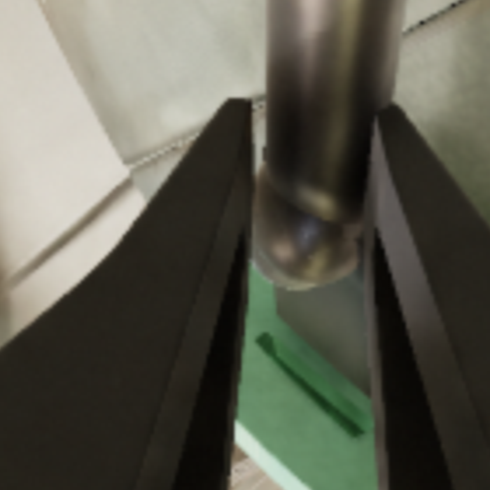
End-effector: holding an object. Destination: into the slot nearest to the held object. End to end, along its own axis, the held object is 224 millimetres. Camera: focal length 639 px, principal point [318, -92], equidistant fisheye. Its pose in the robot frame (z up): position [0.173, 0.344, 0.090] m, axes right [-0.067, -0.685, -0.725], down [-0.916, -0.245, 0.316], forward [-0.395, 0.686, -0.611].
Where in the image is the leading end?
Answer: [325, 357]
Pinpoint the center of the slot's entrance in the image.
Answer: [309, 383]
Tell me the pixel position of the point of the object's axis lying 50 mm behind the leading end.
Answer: [337, 220]
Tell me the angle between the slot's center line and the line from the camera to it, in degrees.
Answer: 25°
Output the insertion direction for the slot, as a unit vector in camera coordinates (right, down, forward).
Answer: [0.07, 0.92, 0.39]
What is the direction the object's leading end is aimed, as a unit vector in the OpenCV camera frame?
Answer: [-0.03, 0.91, 0.41]
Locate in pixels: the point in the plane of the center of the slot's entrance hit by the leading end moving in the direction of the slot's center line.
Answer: [326, 362]
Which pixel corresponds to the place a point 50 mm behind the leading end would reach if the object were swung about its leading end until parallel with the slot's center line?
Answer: [306, 218]
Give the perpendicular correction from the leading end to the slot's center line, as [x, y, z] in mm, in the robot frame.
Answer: [0.0, -1.3, 6.2]
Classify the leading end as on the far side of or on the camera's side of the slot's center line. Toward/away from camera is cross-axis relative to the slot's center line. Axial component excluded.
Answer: far side
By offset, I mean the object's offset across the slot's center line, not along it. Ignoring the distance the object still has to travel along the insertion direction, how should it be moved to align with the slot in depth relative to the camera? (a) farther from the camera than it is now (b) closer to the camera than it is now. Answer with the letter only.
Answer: b
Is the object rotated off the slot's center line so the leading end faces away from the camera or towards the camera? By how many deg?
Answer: away, 1°
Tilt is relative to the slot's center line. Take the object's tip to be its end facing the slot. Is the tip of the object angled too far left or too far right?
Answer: Too far left
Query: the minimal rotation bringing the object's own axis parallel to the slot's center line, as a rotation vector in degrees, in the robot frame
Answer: [0, -3, 4]
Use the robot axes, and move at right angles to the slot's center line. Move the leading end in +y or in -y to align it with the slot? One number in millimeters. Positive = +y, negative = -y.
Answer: -1.3
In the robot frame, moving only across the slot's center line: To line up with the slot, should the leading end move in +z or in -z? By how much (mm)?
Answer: +z, 6.2 mm
